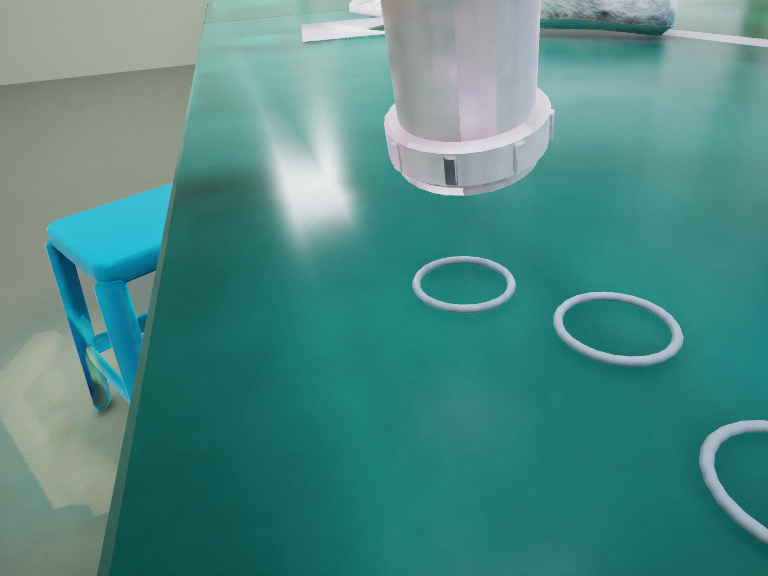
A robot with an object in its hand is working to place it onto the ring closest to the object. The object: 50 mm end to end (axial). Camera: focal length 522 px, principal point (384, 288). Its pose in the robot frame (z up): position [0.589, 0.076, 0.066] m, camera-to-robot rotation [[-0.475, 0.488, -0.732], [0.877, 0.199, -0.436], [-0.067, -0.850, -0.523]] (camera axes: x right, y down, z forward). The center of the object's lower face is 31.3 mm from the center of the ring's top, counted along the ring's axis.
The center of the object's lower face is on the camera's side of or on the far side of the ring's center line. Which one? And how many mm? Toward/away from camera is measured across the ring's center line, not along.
6.5 mm to the camera's side
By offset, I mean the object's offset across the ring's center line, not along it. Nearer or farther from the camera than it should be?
nearer
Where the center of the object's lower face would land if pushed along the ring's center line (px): (465, 294)
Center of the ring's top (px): (463, 279)
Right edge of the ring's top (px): (516, 280)
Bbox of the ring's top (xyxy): [411, 255, 515, 308]
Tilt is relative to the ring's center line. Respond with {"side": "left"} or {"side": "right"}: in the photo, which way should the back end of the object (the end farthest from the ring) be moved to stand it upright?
{"side": "right"}
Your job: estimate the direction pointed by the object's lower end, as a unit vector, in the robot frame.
[-0.22, -0.02, -0.97]
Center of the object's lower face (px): (467, 158)
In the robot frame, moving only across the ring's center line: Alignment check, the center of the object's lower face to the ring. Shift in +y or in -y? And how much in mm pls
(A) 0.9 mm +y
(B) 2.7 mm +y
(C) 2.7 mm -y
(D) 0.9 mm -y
C
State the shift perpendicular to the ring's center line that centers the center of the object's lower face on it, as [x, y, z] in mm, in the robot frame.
[-6.0, -2.7, 0.0]
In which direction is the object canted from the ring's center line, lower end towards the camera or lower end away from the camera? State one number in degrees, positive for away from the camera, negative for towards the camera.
12
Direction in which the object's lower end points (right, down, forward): [0.15, 0.72, 0.68]
